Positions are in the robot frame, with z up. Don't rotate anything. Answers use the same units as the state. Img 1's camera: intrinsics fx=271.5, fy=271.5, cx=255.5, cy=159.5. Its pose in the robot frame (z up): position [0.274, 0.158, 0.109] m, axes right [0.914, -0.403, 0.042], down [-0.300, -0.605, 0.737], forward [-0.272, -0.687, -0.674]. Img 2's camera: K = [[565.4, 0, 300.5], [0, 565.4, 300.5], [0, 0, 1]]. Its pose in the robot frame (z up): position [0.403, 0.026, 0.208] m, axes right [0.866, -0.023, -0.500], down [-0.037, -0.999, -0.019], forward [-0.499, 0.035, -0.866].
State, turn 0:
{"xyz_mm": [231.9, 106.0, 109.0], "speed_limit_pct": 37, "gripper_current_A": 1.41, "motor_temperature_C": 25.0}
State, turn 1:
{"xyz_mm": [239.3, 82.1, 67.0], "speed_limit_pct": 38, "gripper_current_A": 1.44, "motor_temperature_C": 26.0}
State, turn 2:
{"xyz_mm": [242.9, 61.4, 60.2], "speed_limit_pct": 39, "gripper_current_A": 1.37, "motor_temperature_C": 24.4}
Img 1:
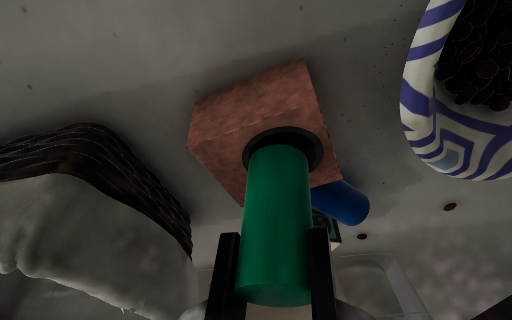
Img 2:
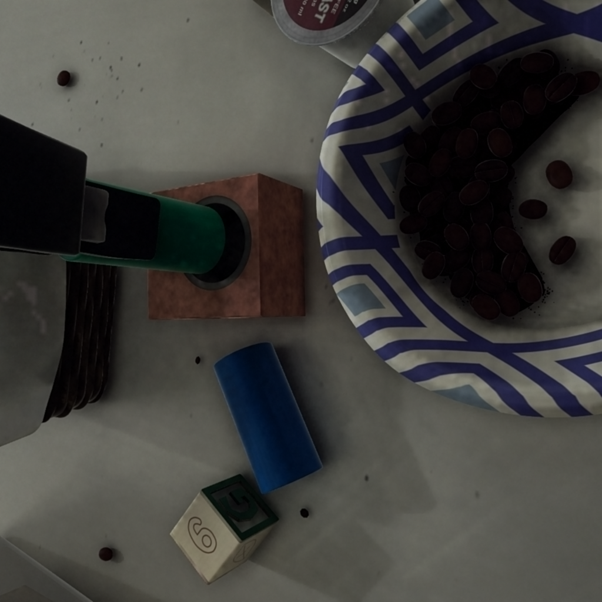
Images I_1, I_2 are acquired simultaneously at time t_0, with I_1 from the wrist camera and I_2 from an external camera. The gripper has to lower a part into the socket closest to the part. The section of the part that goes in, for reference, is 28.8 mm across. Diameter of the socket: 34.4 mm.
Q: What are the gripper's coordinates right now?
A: [242.9, 61.4, 60.2]
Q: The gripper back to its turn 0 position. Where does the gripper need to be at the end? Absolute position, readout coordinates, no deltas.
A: [231.9, 106.0, 109.0]
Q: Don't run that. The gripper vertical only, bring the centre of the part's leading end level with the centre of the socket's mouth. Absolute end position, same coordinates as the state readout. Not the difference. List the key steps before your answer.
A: Now at [242.9, 61.4, 60.2]
Move by [0.0, 0.0, -4.3]
x: 242.9 + 0.0 = 242.9
y: 61.4 + 0.0 = 61.4
z: 60.2 - 4.3 = 55.9
=> [242.9, 61.4, 55.9]
